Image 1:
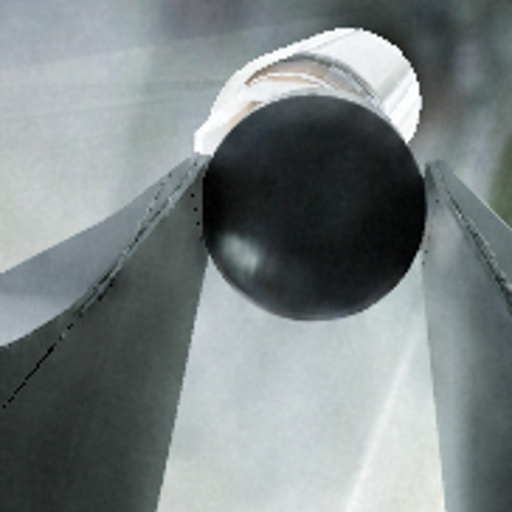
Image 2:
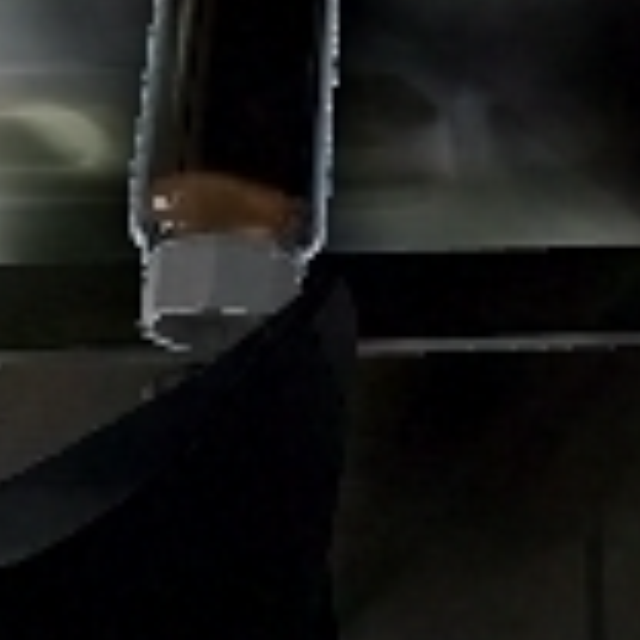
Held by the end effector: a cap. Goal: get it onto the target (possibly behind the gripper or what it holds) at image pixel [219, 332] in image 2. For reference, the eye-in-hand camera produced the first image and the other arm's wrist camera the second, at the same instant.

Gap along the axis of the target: 5.9 mm
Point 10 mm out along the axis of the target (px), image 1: [254, 182]
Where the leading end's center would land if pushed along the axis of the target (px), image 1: [322, 181]

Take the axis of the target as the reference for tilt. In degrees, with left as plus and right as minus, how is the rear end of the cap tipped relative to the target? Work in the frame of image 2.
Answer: -10°

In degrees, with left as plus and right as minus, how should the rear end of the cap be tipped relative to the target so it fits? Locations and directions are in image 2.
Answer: +10°

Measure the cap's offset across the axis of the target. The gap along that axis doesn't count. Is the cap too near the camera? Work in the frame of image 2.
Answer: No

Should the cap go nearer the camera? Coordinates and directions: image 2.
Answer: Yes
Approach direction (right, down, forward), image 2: [-0.03, -0.92, 0.40]
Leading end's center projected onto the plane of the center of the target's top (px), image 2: [238, 348]
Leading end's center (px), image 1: [316, 189]
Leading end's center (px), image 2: [236, 374]
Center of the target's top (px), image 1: [268, 169]
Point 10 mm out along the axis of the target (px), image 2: [215, 379]

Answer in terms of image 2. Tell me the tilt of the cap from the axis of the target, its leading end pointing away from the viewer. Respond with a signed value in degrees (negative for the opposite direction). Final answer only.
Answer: -5
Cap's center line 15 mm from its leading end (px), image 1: [313, 205]
